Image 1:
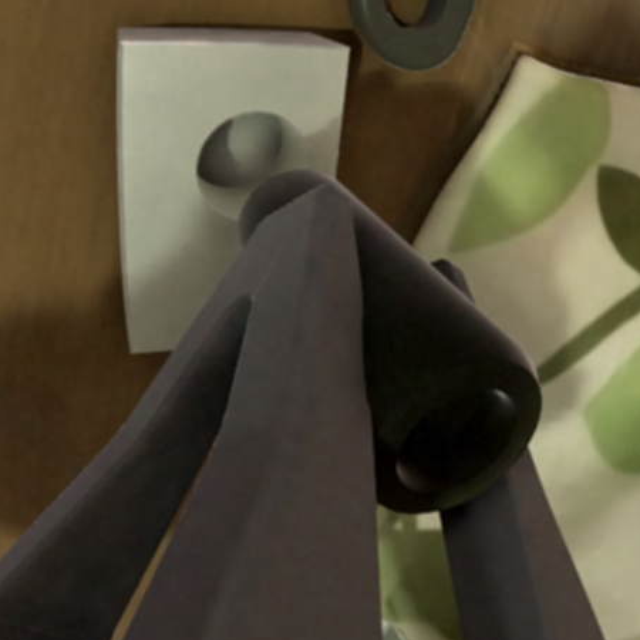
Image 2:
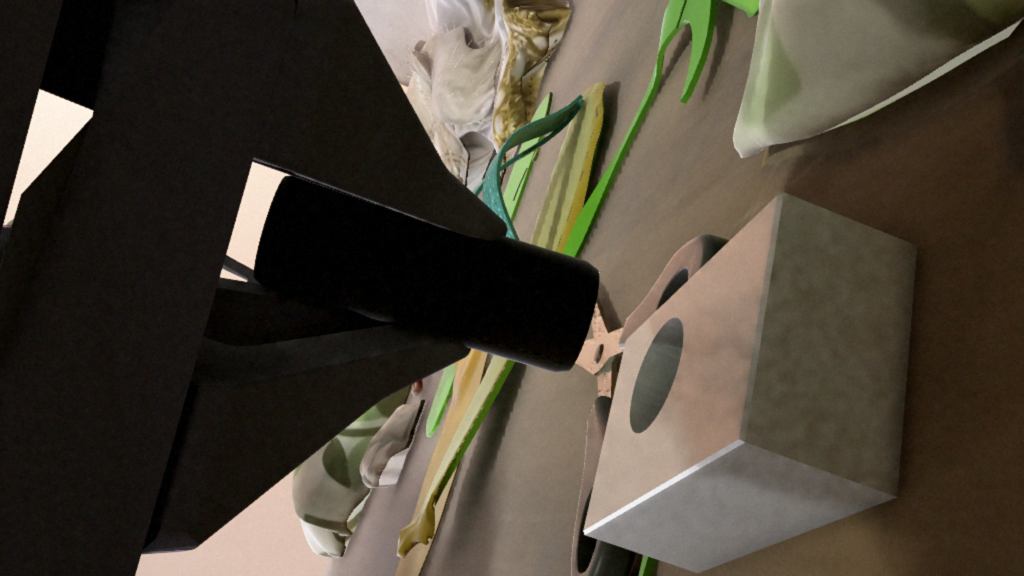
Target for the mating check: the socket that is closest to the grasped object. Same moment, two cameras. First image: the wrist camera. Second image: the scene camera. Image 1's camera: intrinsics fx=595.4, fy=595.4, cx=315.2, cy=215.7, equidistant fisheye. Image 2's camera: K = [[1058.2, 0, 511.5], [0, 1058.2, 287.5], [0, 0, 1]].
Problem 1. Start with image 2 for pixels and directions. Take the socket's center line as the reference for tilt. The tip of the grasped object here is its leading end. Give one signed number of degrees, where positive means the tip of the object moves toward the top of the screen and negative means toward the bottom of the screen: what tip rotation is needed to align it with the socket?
-4
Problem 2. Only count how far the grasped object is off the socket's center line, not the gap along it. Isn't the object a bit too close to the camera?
Yes
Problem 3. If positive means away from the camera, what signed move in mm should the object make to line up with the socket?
+2.3 mm
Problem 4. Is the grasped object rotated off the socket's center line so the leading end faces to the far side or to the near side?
Near side
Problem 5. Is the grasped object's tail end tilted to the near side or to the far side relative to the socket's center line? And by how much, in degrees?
Far side, 2°
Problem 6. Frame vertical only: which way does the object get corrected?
Toward the bottom
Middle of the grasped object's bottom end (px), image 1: (294,224)
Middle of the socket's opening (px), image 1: (254,168)
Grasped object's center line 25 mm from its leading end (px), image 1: (346,294)
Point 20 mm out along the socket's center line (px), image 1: (285,210)
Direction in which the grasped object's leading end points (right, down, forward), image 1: [-0.30, -0.34, 0.89]
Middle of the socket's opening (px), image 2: (655,375)
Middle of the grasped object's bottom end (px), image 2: (581,319)
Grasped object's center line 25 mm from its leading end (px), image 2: (440,278)
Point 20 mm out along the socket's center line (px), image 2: (550,336)
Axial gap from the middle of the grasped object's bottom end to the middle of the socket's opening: 16.3 mm
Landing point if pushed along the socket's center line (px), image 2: (668,352)
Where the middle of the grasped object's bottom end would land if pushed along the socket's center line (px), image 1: (268,188)
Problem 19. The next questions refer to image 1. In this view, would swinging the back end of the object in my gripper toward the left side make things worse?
Yes
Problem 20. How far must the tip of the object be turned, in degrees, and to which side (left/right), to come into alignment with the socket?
2 degrees, left
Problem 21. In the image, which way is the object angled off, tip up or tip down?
Tip down
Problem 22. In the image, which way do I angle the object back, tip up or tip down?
Tip up
